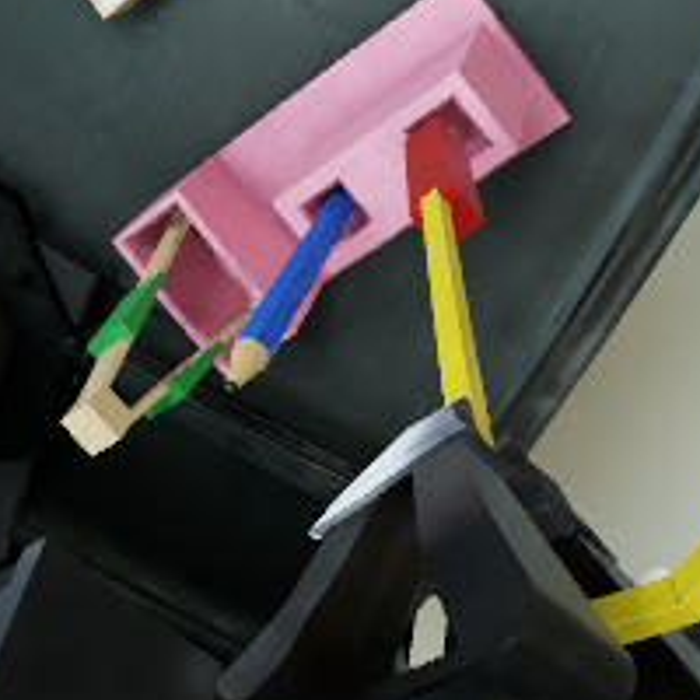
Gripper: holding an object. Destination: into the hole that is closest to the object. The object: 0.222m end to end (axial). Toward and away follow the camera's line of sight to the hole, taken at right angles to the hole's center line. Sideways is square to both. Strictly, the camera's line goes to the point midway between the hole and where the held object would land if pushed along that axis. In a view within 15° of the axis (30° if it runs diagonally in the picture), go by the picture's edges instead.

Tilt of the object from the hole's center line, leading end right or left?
Left

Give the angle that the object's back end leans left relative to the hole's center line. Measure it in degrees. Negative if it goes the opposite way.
-11.1

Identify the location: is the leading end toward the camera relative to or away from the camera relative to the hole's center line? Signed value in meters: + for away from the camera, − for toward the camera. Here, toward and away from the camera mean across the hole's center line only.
+0.0019

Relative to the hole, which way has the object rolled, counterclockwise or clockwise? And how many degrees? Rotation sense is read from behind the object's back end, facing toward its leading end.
Counterclockwise, 1.2°

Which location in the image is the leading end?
[434, 144]

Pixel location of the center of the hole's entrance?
[447, 138]

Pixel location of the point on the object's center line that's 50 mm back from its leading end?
[444, 204]

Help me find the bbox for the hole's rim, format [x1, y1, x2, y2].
[402, 95, 493, 181]

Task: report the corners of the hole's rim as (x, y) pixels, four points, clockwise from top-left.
[402, 131], [453, 95], [493, 146], [441, 181]

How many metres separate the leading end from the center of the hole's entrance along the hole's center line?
Hard to tell from this far: probably 0.0000 to 0.0300 m. A closer look would settle it.

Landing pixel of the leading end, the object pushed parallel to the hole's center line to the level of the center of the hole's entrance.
[436, 139]

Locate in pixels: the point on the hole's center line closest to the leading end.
[445, 143]

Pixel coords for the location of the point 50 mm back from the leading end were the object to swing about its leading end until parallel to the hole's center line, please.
[409, 199]
